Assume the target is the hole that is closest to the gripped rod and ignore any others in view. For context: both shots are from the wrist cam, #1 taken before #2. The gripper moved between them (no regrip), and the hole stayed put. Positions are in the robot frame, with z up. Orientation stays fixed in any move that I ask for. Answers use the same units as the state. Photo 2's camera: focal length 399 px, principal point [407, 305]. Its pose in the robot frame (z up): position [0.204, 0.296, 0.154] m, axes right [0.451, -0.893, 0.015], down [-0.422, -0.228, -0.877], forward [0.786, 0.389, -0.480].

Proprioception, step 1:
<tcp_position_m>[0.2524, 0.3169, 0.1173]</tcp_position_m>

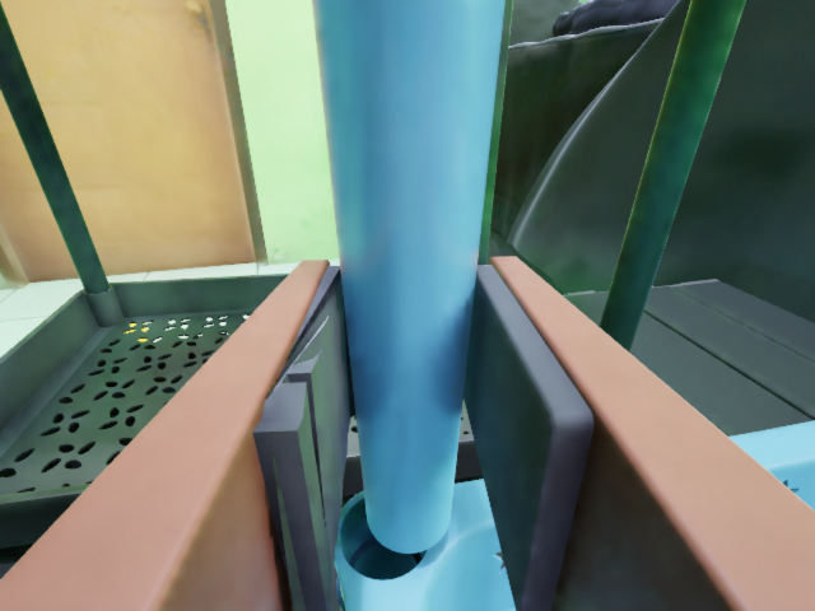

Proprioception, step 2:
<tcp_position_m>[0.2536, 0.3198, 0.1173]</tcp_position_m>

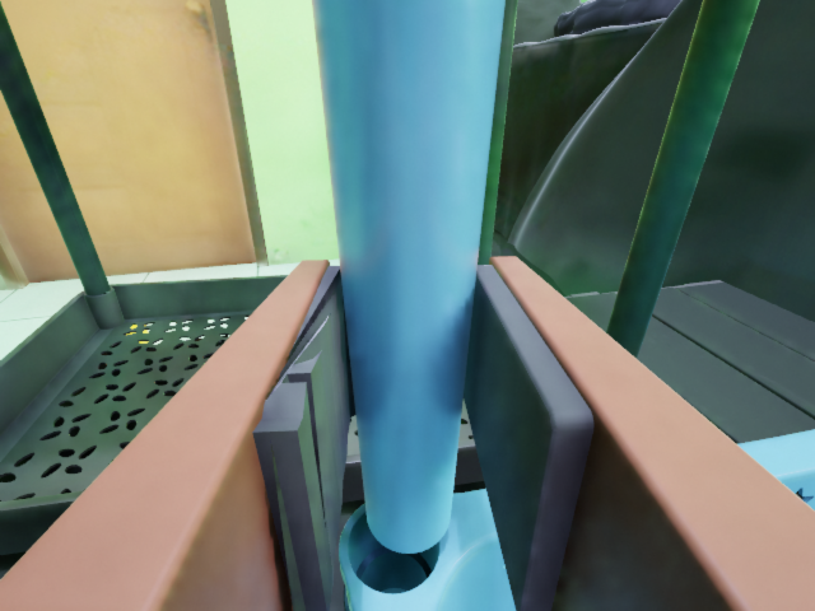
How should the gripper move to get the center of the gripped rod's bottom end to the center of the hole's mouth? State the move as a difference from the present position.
[-0.0036, 0.0016, -0.0057]
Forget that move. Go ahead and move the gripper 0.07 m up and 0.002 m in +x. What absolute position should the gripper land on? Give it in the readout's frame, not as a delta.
[0.2556, 0.3198, 0.1873]
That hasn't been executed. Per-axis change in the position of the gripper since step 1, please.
[0.0012, 0.0029, 0.0000]
